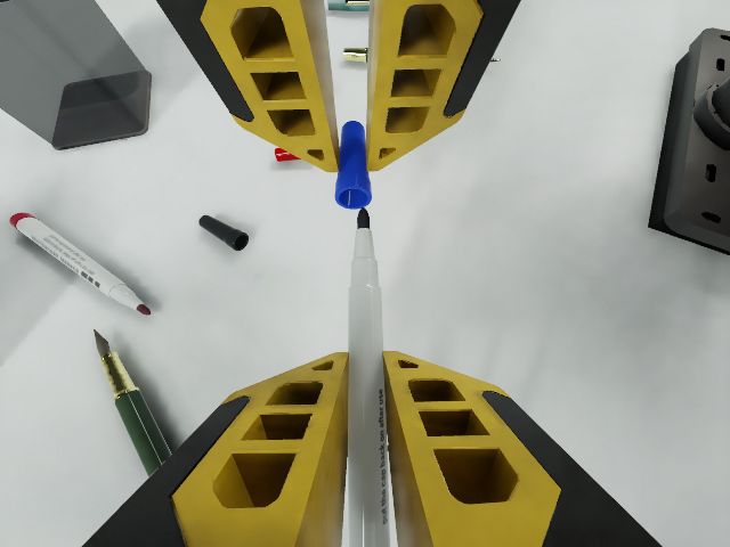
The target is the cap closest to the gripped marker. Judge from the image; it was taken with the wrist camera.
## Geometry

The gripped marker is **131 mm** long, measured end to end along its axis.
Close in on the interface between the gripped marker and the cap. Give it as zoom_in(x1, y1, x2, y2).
zoom_in(280, 130, 430, 280)
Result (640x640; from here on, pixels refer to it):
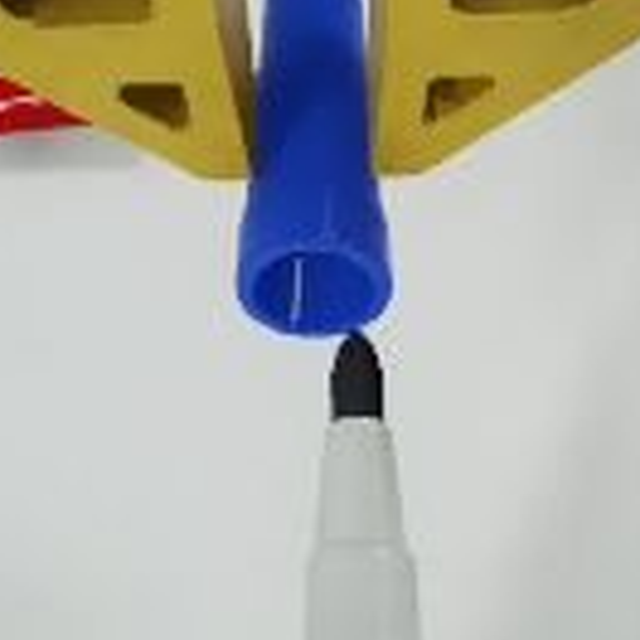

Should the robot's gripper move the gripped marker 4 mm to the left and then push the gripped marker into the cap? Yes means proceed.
No. Swing the gripped marker's rear end 12° nearer to the camera, pivoting on its leading end. Then make that move, and slide it straight in.

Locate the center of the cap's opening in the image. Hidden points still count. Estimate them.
x=314, y=293

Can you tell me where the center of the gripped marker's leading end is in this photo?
x=356, y=331

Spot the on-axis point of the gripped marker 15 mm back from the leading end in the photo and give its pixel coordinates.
x=359, y=502

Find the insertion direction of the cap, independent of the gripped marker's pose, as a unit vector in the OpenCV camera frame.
[-0.02, -0.92, 0.38]

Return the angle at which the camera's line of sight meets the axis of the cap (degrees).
53

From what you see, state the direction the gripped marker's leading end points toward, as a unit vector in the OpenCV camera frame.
[-0.02, -0.98, 0.19]

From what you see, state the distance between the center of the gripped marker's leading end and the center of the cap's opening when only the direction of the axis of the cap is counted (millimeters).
5

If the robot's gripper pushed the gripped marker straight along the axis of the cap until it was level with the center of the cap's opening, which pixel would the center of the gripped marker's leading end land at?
x=355, y=281
